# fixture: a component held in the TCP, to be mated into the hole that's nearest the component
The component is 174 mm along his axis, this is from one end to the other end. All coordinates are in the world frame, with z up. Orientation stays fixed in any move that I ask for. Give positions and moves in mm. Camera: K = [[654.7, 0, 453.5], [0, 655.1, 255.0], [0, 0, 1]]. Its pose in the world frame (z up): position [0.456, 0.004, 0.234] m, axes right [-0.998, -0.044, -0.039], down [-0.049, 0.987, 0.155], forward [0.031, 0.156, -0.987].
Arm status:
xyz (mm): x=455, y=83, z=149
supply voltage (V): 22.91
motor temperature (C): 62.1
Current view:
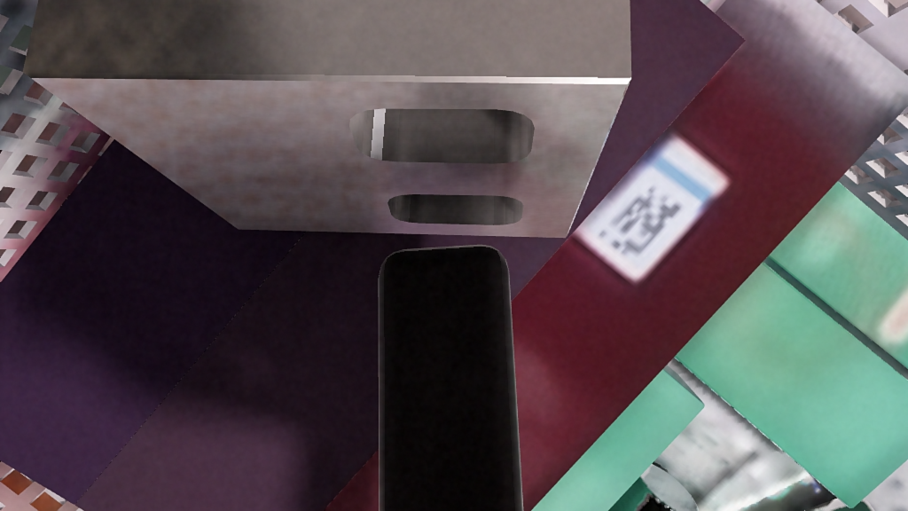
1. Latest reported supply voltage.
22.91 V
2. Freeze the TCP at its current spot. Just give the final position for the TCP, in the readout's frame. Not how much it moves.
x=455, y=83, z=149
